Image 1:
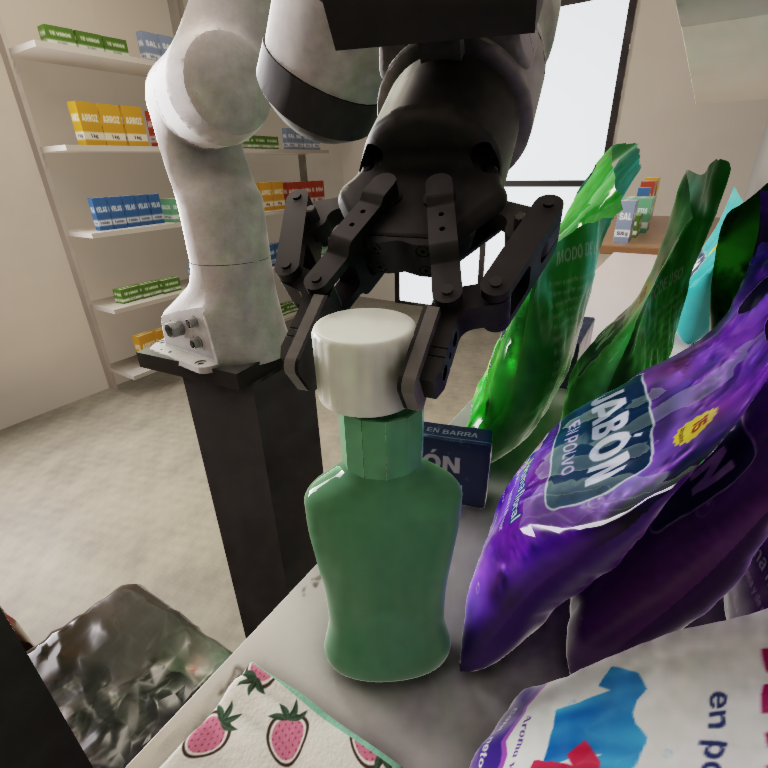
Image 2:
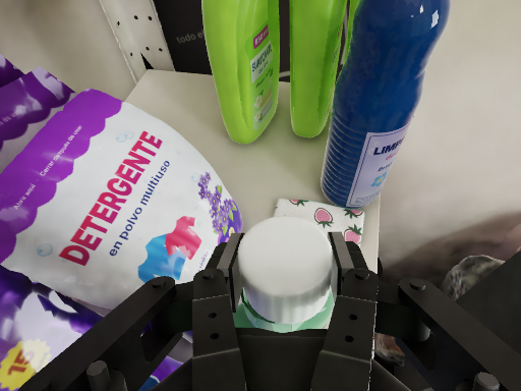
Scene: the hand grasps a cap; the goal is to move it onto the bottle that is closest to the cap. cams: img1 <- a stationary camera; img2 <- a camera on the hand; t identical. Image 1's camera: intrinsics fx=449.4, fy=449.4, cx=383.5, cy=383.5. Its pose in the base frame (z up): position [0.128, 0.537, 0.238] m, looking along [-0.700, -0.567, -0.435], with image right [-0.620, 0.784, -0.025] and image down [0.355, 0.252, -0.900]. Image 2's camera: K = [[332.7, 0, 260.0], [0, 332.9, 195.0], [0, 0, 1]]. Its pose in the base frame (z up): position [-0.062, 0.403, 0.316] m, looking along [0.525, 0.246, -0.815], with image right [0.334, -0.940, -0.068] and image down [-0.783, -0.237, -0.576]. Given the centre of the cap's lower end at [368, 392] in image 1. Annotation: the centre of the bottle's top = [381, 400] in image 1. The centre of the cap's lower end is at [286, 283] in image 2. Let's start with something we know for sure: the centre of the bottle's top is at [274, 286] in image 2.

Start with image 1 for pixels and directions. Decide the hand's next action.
Swing the cap's back end 4 degrees further from the camera, pivoting on its lower end. Move the cap 6 mm to the right and 2 mm nearer to the camera. Then guide it straight on.

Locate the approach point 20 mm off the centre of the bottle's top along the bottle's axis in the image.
[379, 357]

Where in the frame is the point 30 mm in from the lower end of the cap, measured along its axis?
[364, 328]

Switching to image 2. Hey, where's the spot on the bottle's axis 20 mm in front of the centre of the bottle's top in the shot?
[273, 271]

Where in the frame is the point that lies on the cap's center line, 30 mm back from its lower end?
[285, 255]

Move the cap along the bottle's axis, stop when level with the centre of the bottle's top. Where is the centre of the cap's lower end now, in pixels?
[286, 285]

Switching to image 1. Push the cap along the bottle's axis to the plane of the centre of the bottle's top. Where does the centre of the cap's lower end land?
[368, 398]

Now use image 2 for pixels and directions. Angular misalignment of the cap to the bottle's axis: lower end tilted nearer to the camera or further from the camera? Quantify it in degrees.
nearer, 4 degrees

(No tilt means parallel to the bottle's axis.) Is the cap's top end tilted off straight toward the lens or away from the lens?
Away from the lens, 4 degrees.
